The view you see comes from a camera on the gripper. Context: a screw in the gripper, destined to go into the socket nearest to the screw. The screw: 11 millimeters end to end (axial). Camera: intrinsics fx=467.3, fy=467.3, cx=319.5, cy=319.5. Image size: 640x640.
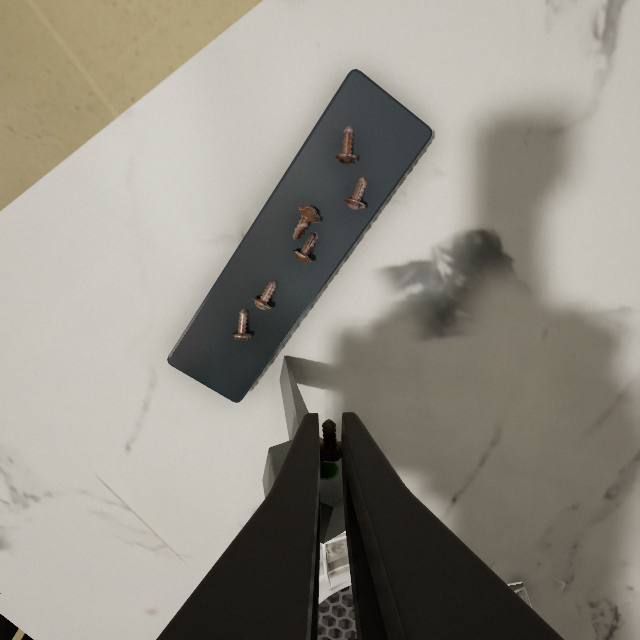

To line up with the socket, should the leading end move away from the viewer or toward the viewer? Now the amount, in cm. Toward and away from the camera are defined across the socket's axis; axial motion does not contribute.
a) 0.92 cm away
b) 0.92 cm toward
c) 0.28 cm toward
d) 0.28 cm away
a
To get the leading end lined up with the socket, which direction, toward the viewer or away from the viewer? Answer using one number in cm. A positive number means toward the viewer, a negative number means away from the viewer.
-0.92
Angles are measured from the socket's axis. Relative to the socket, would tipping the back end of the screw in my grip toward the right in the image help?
Yes
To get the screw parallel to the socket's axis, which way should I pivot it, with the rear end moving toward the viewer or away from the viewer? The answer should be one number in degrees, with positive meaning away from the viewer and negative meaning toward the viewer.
10
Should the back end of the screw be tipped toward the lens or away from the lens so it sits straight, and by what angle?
Away from the lens, 10°
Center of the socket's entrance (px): [320, 466]
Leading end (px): [330, 456]
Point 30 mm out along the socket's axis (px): [345, 366]
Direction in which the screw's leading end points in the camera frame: [0.05, 0.89, 0.46]
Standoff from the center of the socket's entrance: 1.05 cm
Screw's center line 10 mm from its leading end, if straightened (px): [339, 420]
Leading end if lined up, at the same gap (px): [328, 433]
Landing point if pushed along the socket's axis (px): [321, 490]
